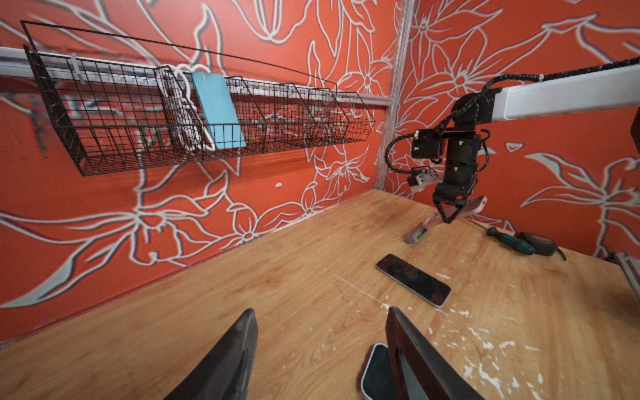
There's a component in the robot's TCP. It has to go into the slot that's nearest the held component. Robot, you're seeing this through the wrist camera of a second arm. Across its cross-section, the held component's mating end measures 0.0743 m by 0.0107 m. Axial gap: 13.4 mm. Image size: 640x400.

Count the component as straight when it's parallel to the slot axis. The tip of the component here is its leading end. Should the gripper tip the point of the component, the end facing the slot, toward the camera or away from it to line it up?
Toward the camera
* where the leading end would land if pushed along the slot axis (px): [422, 221]
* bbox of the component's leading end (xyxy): [421, 214, 431, 228]
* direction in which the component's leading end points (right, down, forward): [-0.41, 0.38, 0.83]
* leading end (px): [426, 221]
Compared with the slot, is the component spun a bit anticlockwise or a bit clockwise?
anticlockwise
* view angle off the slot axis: 65°
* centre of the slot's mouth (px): [422, 233]
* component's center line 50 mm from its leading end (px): [442, 216]
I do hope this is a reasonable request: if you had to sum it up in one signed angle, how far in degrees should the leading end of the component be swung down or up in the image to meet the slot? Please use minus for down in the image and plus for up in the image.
+12°
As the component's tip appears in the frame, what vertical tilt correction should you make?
Tip tilted up
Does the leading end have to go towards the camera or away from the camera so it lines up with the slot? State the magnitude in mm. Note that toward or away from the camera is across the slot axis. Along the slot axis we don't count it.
Can't tell exactly from this view: probably between 20.0 mm towards and 6.0 mm away. A closer look or another angle would help.
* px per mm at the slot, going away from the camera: 0.2
